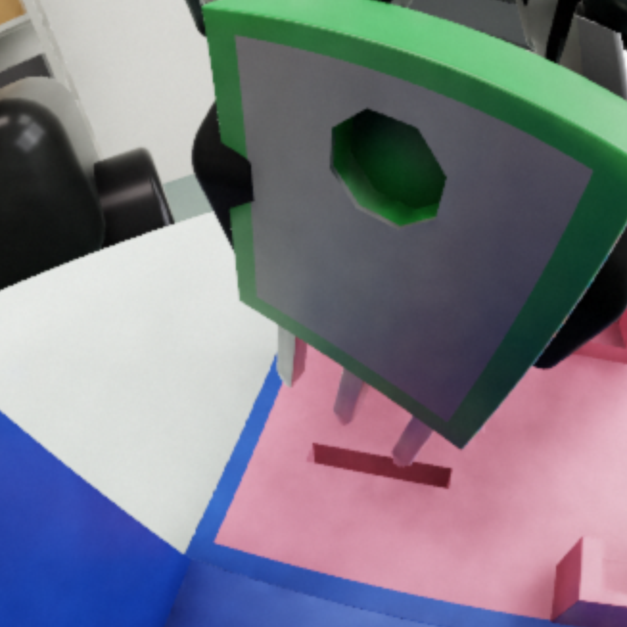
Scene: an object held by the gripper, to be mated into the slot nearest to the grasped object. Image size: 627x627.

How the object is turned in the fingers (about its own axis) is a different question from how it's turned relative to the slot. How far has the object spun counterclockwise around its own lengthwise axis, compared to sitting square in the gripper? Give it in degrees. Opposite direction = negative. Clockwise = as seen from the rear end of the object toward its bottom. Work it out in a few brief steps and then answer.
Across its bottom, its midline runs from (285, 380) to (403, 465)
Square in the fingers, that would run from (276, 394) to (411, 450)
So it's rolled about 15° clockwise
So: -15
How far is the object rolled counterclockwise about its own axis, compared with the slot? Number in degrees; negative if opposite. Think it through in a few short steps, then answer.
Across its bottom, its midline runs from (285, 380) to (403, 465)
Matched to the slot, that would run from (272, 401) to (413, 442)
So it's rolled about 21° clockwise
So: -21
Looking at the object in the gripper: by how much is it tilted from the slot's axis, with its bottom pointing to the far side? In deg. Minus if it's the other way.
12
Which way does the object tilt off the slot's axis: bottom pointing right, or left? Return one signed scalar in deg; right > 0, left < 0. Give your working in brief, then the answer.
Bottom at (343, 421)
30 mm back along its center line: (382, 282)
If it were straight, that would be at (328, 240)
The difference has a component of 51.5 px right
At about 10.03 px/mm, that's 51.5 / 10.03 = 5.1 mm
Its rear end leans asin(5.1 / 30) = 10° that way, so its bottom points left
So: -10
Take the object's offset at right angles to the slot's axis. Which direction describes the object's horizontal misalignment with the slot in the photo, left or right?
Left
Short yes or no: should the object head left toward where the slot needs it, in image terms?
No
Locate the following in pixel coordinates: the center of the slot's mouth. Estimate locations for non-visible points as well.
(378, 465)
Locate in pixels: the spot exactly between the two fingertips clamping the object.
(398, 274)
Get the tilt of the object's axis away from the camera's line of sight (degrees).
27°
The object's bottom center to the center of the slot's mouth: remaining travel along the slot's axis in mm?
13.1 mm
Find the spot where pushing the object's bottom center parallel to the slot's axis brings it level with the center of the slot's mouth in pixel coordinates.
(344, 470)
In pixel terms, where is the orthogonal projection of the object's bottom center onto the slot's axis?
(382, 415)
